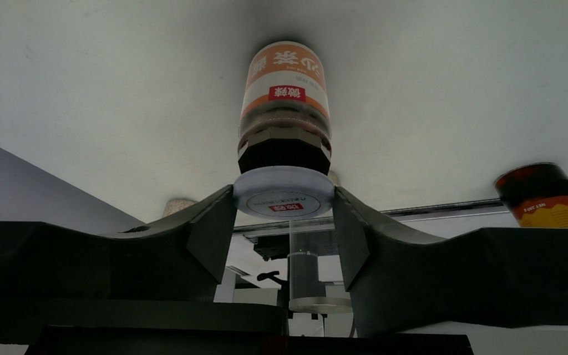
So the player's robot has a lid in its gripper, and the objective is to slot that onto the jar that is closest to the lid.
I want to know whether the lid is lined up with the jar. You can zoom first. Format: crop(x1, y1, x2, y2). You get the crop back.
crop(230, 110, 380, 260)
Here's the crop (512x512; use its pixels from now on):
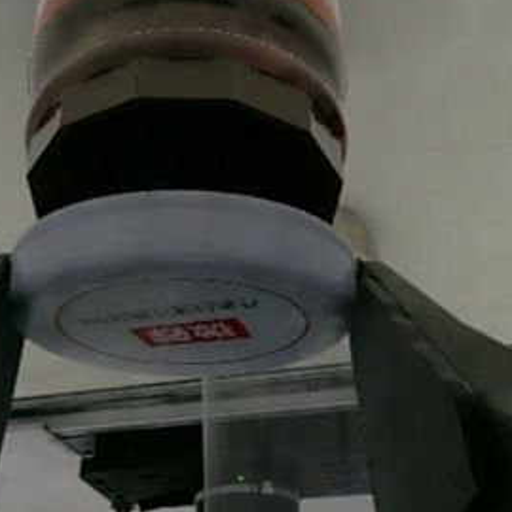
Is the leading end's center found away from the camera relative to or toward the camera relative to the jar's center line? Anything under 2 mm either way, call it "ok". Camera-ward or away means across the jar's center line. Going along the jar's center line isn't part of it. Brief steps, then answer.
Leading end at (183, 271), jar at (184, 204)
Gap along the axis ≈ 6.9 mm
Pushed straight on, it lands at (184, 240)
Its miss has a component of 36.1 px away from the camera
Scale that way ≈ 3.11 px/mm
Offset = 36.1 / 3.11 = 11.6 mm
Answer: Away
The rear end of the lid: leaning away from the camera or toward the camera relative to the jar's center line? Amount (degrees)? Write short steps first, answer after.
If it were straight, the lid would be seen about 59° from end-on
It's seen about 67° from end-on
Its rear end leans 67 - 59 = 8° away from the camera, so its leading end points toward the camera
Answer: 8° away
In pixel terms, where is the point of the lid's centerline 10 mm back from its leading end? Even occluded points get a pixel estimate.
(182, 322)
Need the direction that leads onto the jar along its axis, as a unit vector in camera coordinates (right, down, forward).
[0.02, -0.83, 0.56]
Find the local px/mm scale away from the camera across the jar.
3.3
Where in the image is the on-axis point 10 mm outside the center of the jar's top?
(182, 251)
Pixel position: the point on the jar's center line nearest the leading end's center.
(183, 236)
